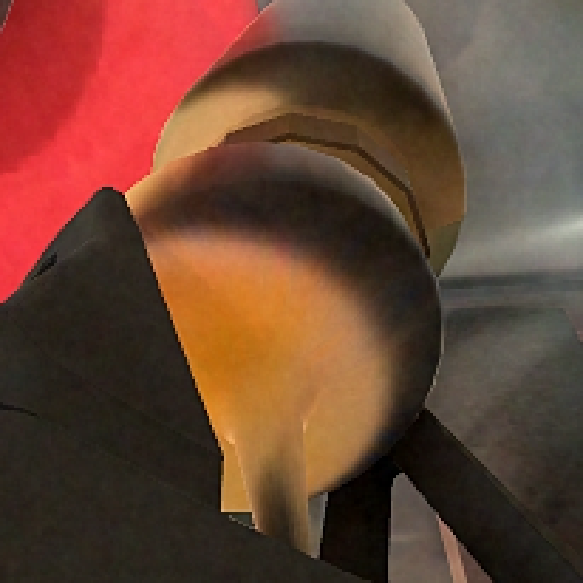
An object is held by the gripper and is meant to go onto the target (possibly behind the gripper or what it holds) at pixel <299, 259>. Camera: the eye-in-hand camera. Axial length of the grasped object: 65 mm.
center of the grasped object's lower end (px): [250, 314]
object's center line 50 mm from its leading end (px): [310, 524]
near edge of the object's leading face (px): [263, 141]
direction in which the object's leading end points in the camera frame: [-0.17, -0.36, 0.92]
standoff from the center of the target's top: 36.1 mm
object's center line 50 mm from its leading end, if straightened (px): [221, 517]
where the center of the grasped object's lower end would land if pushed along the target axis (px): [262, 228]

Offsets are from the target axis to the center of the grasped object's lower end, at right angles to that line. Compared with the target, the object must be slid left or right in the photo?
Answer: Right

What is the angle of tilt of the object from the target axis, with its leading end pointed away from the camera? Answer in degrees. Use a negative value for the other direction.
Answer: -1

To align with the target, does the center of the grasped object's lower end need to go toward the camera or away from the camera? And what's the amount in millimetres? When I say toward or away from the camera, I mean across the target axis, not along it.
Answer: away, 6.4 mm

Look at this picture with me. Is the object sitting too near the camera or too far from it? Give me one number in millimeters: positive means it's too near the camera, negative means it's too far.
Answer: +6.4 mm
